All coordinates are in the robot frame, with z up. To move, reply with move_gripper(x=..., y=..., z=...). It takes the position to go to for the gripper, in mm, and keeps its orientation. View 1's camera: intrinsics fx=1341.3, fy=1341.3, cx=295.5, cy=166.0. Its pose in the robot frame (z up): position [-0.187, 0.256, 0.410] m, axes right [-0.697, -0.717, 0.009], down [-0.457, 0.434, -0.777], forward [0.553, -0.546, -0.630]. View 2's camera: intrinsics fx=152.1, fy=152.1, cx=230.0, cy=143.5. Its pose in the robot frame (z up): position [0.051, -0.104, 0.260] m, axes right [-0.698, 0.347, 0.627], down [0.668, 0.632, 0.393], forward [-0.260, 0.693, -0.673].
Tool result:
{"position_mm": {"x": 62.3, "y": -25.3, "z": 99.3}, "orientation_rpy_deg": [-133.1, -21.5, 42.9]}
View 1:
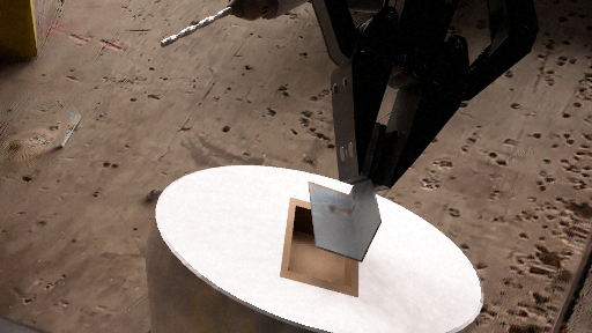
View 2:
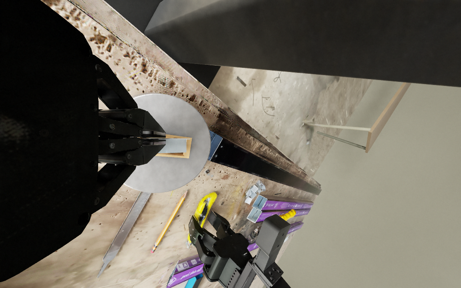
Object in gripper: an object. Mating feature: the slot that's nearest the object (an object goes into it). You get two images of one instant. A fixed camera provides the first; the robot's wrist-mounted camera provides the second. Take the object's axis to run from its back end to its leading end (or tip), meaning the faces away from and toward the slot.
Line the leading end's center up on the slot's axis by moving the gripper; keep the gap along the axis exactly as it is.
move_gripper(x=64.0, y=-25.1, z=99.4)

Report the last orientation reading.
[-133.1, -21.5, 42.9]
